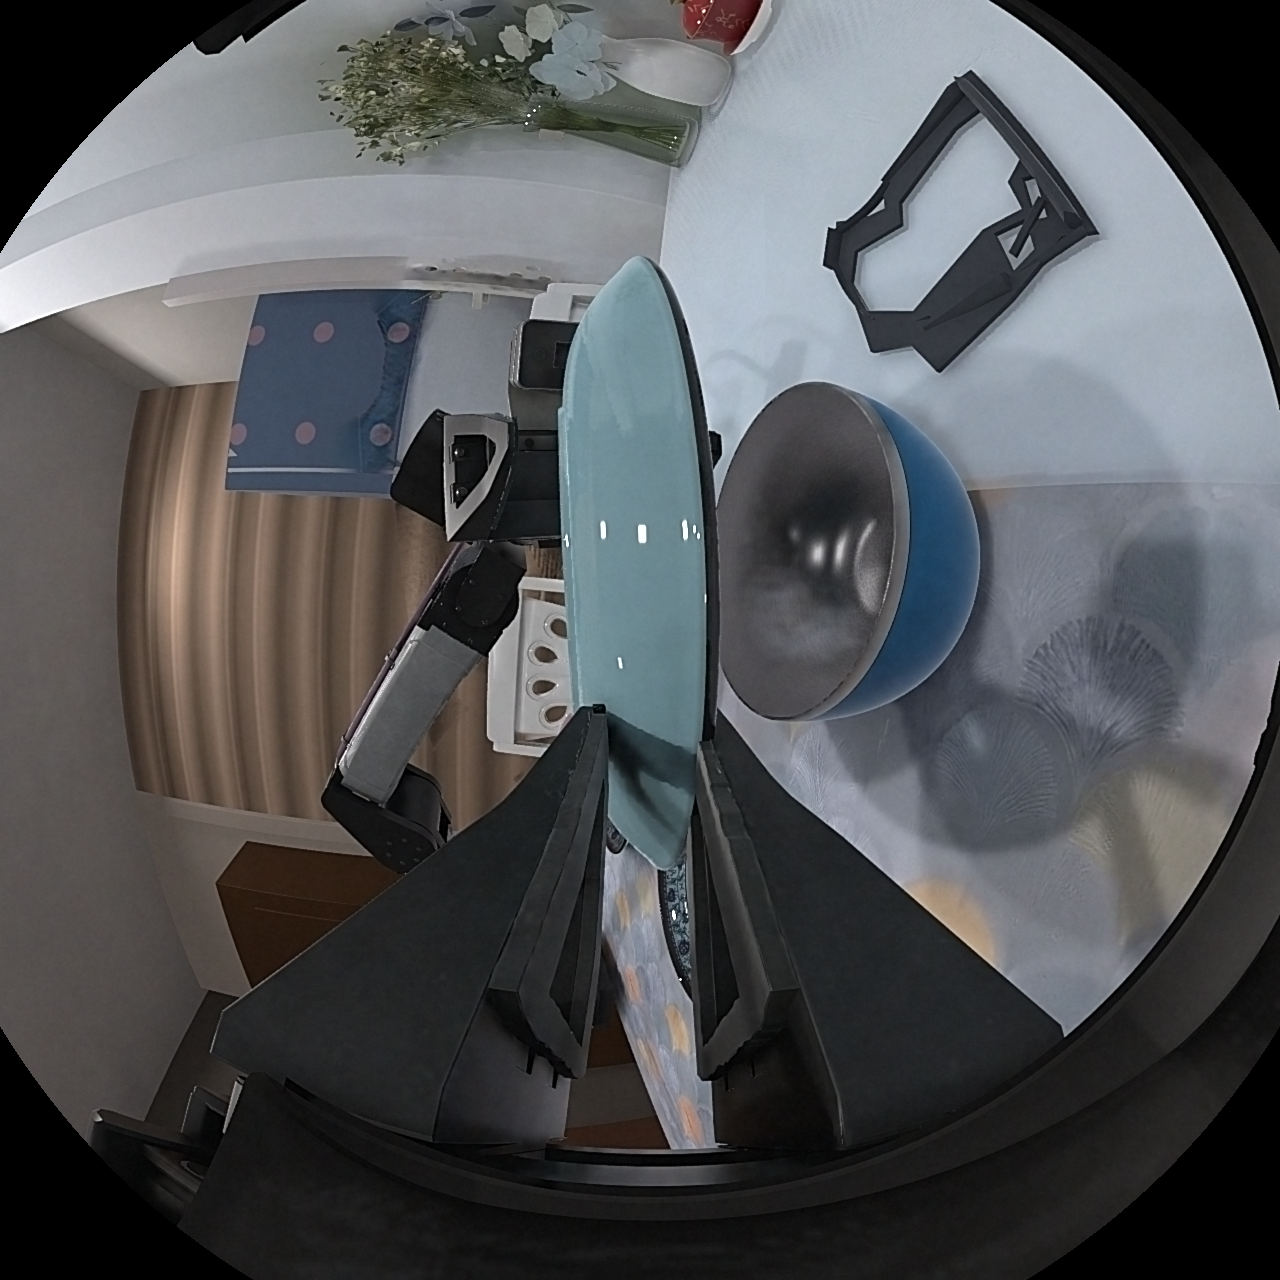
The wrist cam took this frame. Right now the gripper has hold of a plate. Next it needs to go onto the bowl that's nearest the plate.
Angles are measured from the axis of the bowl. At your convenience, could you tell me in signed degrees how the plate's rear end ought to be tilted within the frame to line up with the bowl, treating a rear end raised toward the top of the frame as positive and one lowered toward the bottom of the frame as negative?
+9°

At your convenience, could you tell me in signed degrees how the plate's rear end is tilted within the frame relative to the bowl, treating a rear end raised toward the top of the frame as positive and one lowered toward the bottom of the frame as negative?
-9°

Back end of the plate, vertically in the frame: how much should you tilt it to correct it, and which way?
9°, up

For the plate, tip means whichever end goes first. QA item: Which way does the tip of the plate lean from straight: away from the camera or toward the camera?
The tip leans 6° toward the camera.

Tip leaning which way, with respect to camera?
Toward the camera.

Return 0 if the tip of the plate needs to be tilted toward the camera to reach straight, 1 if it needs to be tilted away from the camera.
1

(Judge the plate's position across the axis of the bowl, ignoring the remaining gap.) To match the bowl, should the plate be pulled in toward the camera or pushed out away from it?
Pushed out

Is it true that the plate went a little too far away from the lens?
No

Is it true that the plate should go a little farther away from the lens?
Yes

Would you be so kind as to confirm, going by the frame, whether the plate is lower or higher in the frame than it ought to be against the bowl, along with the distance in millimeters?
Lower, 12 mm

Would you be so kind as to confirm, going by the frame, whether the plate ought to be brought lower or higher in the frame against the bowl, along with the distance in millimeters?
Higher, 12 mm

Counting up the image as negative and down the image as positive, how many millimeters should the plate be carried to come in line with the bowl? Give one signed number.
-12 mm
